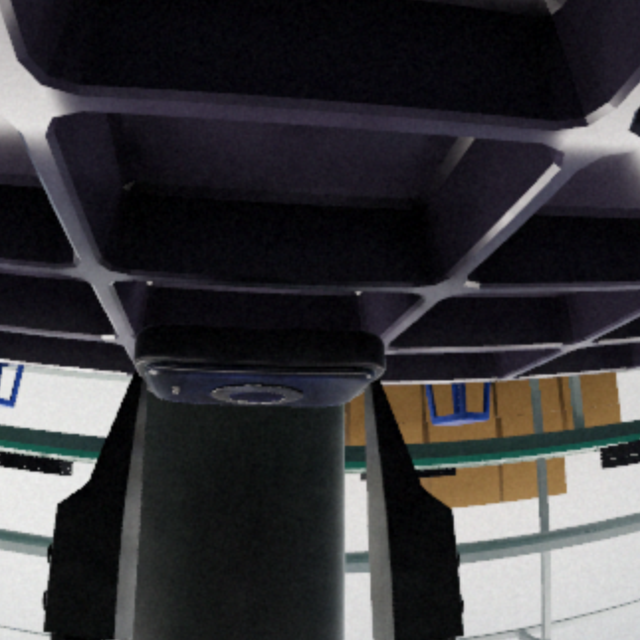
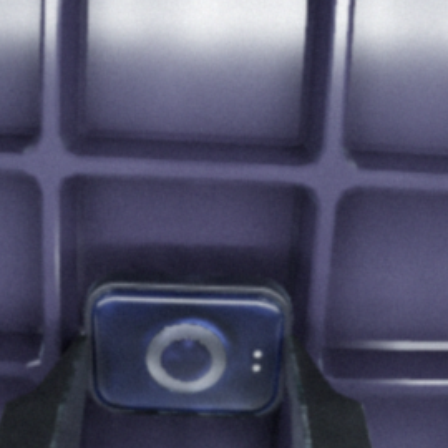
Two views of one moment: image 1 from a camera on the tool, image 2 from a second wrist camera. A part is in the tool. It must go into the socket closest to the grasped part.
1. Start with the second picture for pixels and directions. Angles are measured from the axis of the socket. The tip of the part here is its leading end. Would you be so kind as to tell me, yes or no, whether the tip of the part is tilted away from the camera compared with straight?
No

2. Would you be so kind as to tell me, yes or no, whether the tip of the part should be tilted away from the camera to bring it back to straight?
Yes

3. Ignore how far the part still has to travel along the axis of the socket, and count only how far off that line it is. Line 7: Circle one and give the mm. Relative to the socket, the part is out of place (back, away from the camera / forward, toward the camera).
Back, away from the camera, 12.1 mm

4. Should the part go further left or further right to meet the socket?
left

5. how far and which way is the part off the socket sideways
1.9 mm right

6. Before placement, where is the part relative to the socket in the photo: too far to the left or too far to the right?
It's too far to the right.
